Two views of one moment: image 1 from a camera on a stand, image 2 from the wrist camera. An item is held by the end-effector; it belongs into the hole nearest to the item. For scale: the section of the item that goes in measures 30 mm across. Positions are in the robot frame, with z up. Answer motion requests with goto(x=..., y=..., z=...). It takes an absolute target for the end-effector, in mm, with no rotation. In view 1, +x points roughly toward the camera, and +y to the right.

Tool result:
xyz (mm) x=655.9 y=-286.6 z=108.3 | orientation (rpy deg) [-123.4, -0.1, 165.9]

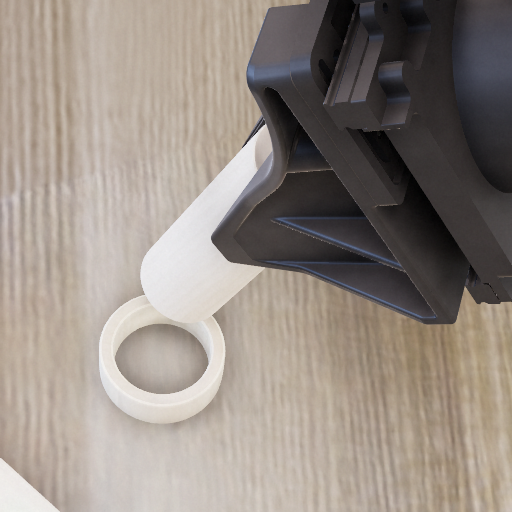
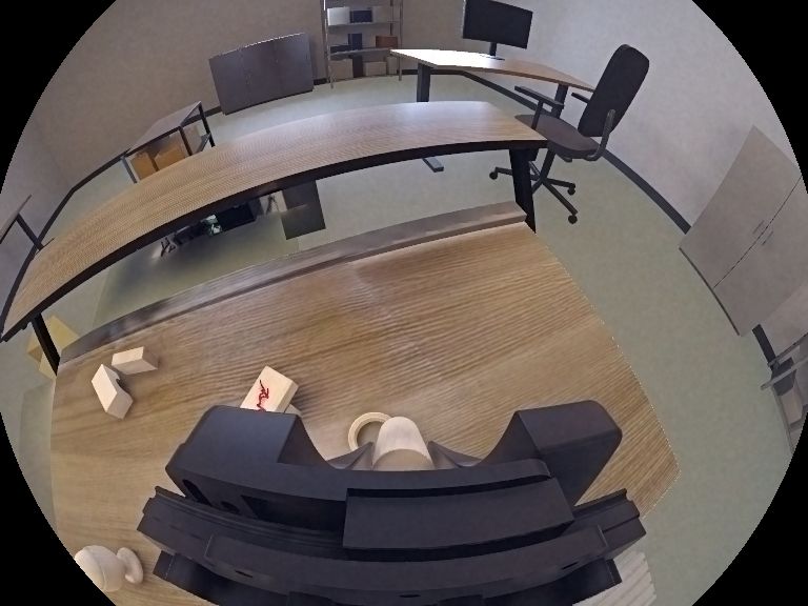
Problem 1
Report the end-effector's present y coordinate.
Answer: -286.6
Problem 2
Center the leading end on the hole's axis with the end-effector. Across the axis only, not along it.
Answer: goto(x=674.4, y=-292.0, z=108.3)
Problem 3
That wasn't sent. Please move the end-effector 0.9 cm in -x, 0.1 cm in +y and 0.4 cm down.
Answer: goto(x=646.9, y=-285.6, z=104.3)
